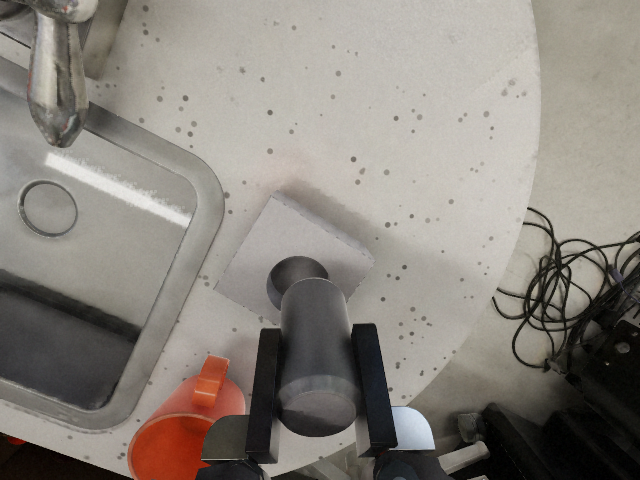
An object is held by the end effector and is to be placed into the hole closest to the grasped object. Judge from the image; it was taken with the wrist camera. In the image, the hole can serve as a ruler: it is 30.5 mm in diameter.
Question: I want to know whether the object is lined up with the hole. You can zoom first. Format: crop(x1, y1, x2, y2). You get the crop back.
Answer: crop(180, 200, 460, 480)
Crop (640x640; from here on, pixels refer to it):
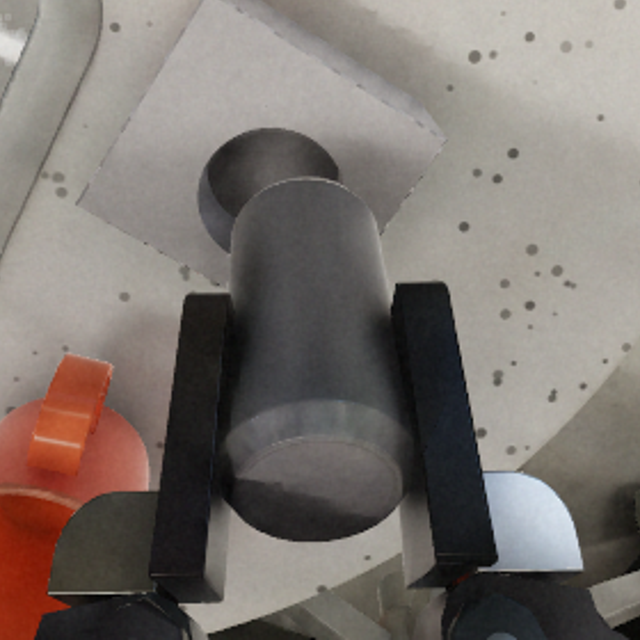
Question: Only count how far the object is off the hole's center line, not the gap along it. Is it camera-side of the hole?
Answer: No.
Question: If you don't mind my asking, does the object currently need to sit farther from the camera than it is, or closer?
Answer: closer
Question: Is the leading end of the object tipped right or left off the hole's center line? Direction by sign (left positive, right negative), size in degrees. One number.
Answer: 1
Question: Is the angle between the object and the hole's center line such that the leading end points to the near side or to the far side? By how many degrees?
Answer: 16° to the near side
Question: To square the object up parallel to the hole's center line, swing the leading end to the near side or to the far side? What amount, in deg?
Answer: 16° to the far side
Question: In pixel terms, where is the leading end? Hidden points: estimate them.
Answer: (304, 225)
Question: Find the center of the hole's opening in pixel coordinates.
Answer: (271, 198)
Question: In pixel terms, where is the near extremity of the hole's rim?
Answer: (271, 127)
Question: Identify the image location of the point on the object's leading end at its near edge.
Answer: (305, 173)
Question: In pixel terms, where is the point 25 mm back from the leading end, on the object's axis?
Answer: (309, 322)
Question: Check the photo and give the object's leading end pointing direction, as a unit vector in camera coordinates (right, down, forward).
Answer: [-0.05, -0.48, 0.88]
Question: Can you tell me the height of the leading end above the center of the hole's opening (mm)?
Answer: 10
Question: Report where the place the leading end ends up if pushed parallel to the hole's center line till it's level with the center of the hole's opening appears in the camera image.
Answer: (303, 205)
